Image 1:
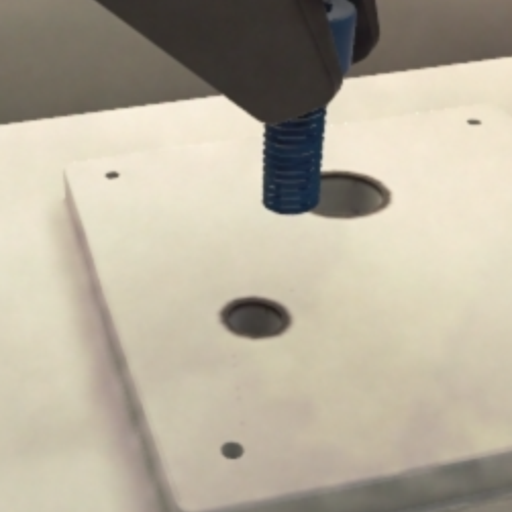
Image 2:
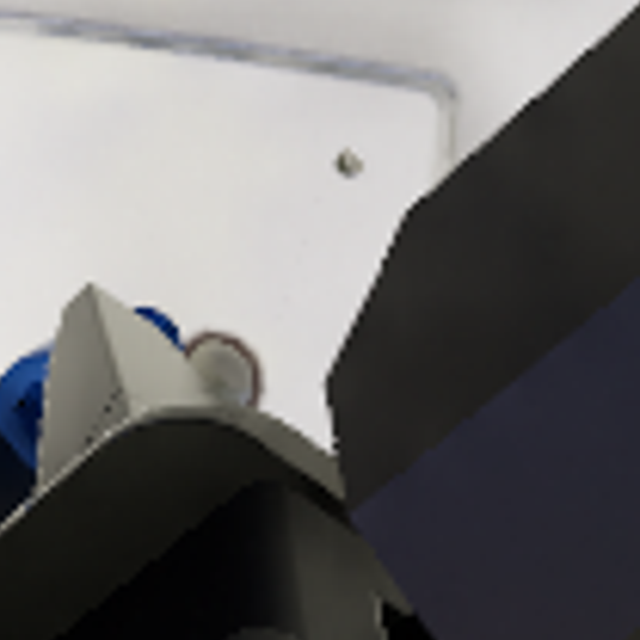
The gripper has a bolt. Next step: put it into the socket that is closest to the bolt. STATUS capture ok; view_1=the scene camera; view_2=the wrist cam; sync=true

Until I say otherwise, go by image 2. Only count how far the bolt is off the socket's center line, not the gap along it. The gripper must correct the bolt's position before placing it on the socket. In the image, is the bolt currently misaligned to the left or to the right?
To the right

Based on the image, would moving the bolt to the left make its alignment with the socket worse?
No

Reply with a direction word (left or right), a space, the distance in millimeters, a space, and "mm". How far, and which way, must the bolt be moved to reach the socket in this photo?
left 1 mm

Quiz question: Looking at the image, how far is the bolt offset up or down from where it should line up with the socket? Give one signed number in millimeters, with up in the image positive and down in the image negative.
+14 mm
